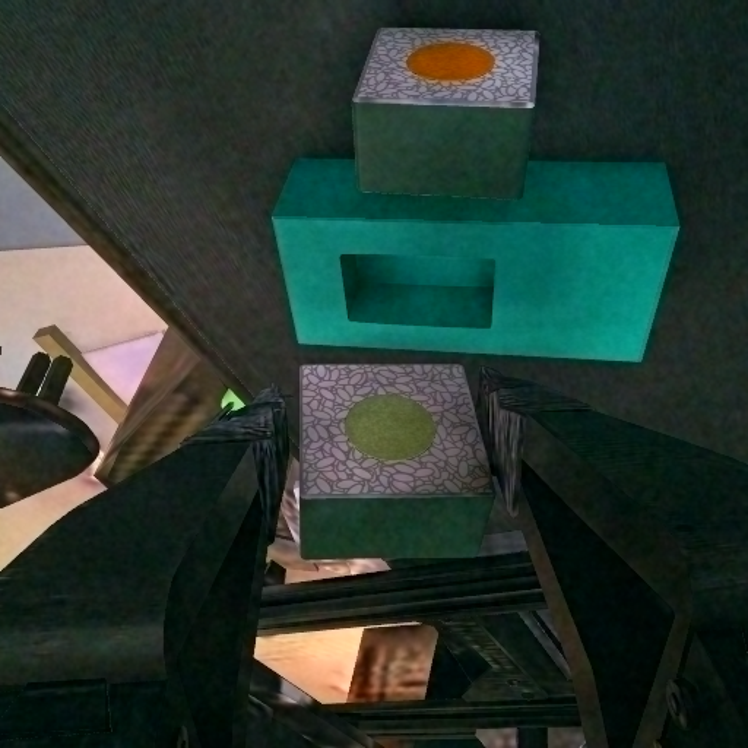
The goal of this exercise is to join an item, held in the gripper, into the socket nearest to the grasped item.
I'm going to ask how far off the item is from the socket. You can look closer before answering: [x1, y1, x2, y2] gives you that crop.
[120, 190, 530, 600]
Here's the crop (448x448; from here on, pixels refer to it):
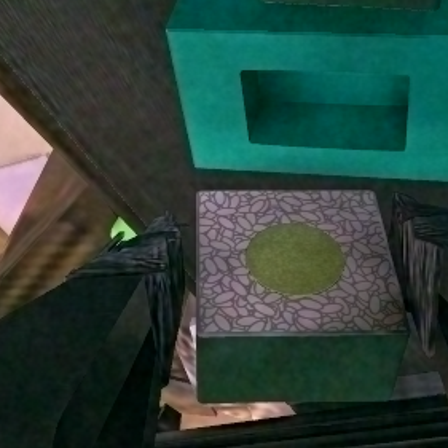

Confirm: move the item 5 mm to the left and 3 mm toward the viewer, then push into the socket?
Not yet. That move goes the wrong way. Tilt the item's rear end 12.1° to the left and 5.2° away from the viewer, pivoting on its leading end. Roll it 7.7° anticlockwise, as seen from its rear end. Move the item 5 mm to the right and 3 mm toward the viewer. Then slide it straight in.

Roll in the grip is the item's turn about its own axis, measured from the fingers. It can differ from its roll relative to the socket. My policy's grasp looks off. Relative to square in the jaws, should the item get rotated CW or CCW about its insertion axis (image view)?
CCW

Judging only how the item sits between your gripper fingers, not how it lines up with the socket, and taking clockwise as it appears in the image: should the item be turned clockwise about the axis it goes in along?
No

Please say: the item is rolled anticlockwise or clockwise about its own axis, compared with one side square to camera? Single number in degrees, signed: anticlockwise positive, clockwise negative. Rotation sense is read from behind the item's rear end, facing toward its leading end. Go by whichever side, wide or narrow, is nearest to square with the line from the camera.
-8.1

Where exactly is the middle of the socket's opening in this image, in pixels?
(324, 111)

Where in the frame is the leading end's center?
(282, 224)

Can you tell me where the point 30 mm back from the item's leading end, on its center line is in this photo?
(294, 339)

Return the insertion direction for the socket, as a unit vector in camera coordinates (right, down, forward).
[0.15, -0.73, 0.67]

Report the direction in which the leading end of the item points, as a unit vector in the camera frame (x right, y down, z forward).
[-0.07, -0.69, 0.72]

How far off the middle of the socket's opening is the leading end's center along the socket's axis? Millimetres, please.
35 mm

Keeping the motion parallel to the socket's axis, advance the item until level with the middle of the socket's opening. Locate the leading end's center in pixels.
(303, 117)
